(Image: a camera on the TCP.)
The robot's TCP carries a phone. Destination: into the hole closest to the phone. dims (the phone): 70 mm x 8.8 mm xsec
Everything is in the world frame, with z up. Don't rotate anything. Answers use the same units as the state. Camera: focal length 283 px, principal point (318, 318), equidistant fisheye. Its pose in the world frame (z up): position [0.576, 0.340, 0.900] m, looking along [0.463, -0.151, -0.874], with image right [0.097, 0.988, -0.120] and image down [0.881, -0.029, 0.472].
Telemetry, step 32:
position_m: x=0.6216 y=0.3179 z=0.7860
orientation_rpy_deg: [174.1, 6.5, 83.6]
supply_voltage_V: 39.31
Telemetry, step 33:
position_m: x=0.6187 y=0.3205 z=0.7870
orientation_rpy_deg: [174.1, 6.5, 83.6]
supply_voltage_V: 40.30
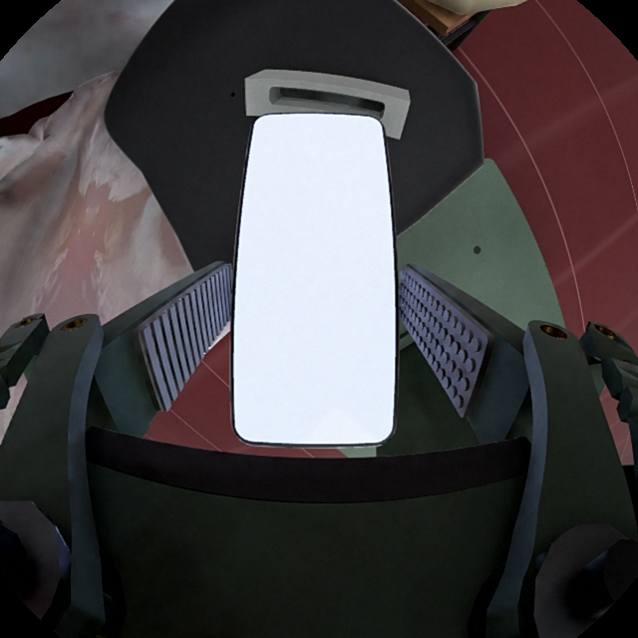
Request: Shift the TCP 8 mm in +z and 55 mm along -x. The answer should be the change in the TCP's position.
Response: x=-0.0550 y=0.0000 z=0.0080
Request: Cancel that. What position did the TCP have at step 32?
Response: x=0.6216 y=0.3179 z=0.7860
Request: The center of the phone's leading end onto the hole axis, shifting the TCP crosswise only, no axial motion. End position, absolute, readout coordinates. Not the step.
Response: x=0.6180 y=0.3174 z=0.7868
